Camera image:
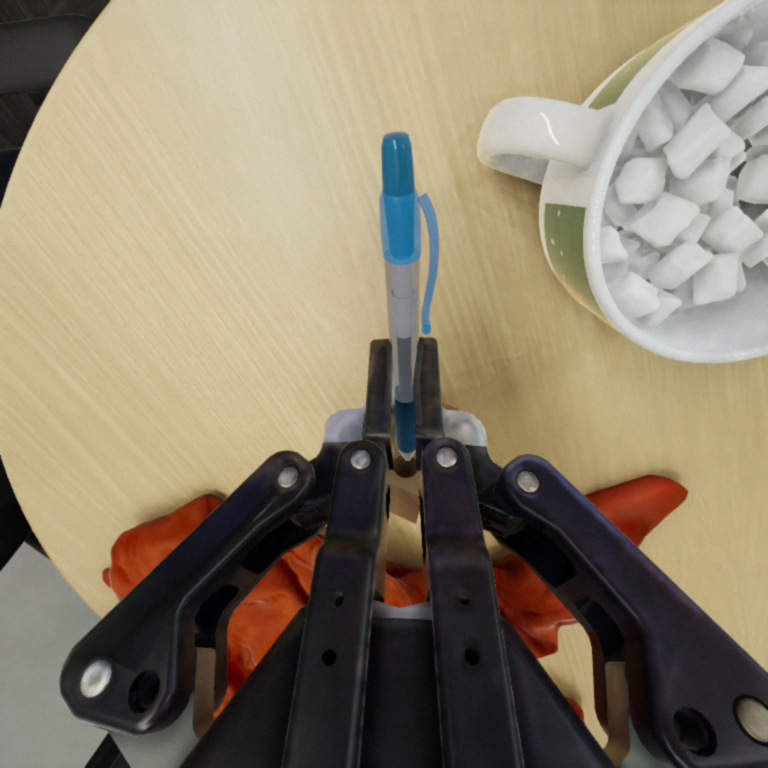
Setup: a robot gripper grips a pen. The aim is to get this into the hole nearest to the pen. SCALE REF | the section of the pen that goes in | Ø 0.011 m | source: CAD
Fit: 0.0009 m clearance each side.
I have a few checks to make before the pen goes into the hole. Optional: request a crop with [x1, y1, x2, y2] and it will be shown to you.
[340, 410, 440, 510]
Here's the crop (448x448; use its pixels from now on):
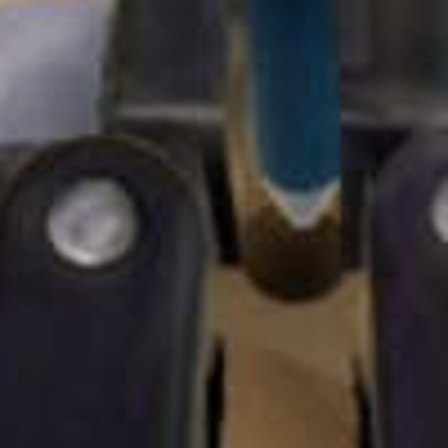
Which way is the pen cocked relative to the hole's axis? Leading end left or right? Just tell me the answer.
Right
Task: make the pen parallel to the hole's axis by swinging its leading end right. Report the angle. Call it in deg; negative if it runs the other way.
-5
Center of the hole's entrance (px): (293, 251)
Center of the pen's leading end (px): (303, 221)
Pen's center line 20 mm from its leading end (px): (300, 125)
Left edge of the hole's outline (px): (238, 240)
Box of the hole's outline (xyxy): [237, 201, 350, 303]
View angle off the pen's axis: 28 degrees
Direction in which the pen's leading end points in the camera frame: [0.06, 0.64, 0.77]
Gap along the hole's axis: 7.2 mm
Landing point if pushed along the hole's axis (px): (298, 252)
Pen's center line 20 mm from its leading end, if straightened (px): (319, 125)
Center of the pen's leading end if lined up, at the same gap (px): (299, 220)
